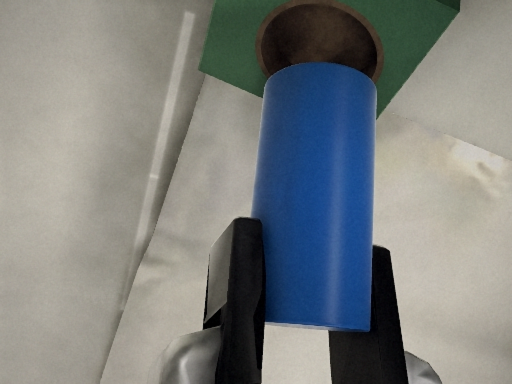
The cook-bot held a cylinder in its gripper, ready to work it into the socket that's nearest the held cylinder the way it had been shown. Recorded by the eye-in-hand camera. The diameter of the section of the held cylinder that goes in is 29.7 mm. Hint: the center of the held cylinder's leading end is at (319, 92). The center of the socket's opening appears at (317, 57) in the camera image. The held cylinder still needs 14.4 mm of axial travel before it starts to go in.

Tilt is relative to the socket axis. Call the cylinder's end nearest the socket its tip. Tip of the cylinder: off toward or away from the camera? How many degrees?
Toward, 17°

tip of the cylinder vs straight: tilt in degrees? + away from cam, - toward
-17°
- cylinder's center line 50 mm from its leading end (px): (307, 280)
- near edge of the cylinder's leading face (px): (334, 61)
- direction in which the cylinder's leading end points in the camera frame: [0.10, -0.95, 0.30]
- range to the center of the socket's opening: 14.1 cm
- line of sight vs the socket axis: 38°
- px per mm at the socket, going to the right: 3.5
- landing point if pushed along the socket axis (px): (330, 59)
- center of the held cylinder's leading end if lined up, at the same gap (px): (306, 90)
